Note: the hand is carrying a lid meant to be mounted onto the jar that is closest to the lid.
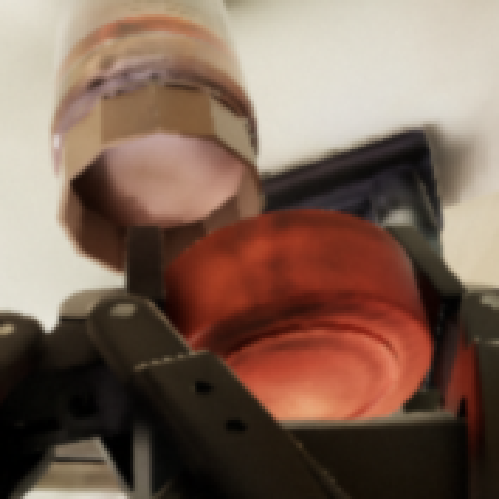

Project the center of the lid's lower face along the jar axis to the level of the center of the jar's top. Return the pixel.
[259, 202]
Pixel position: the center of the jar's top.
[161, 211]
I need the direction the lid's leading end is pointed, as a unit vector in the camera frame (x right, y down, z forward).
[-0.05, -0.70, 0.71]
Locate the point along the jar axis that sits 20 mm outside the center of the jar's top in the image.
[168, 276]
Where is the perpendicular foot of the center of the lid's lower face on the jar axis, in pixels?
[173, 316]
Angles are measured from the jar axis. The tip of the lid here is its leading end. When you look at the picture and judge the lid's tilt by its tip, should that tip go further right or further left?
The tip should go further left.
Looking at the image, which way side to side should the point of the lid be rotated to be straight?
Left
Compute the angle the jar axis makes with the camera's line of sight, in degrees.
45
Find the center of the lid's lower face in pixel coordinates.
[283, 305]
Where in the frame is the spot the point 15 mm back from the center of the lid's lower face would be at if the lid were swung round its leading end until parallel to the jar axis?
[297, 365]
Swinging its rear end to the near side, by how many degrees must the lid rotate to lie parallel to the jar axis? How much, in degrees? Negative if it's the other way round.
-2
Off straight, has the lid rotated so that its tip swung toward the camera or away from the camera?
Away from the camera
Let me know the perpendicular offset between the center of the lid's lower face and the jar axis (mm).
23.0
